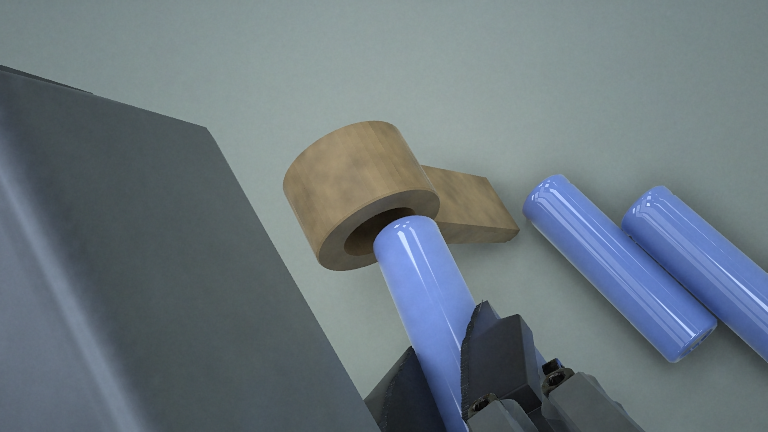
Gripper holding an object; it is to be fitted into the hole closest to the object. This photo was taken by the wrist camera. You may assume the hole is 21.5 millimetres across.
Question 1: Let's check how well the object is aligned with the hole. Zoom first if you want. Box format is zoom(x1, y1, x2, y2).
zoom(250, 112, 570, 432)
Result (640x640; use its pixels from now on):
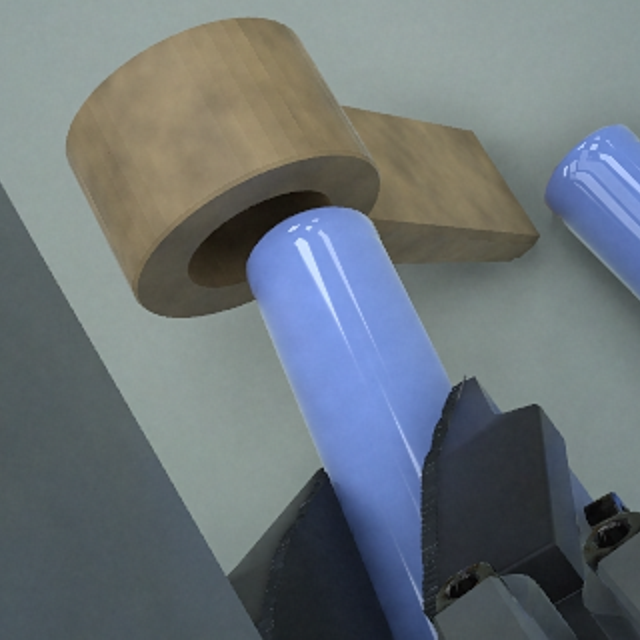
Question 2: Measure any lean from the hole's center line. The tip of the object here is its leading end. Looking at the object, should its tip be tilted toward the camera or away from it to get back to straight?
toward
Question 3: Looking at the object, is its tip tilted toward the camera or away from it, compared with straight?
away
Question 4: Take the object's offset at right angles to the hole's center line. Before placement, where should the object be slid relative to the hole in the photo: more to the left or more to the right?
It should be slid more to the left.
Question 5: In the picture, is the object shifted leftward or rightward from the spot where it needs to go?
It's shifted rightward.
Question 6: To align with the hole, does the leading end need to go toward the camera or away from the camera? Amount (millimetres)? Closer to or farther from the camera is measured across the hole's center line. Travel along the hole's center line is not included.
away, 2.7 mm
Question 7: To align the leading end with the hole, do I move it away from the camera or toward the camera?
away
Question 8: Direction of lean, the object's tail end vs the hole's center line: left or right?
left
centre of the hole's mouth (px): [260, 240]
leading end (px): [308, 249]
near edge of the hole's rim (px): [243, 210]
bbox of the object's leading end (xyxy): [243, 201, 373, 294]
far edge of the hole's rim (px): [277, 267]
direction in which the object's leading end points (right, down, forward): [-0.31, -0.72, 0.62]
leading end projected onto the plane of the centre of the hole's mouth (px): [289, 214]
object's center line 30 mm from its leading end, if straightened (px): [420, 446]
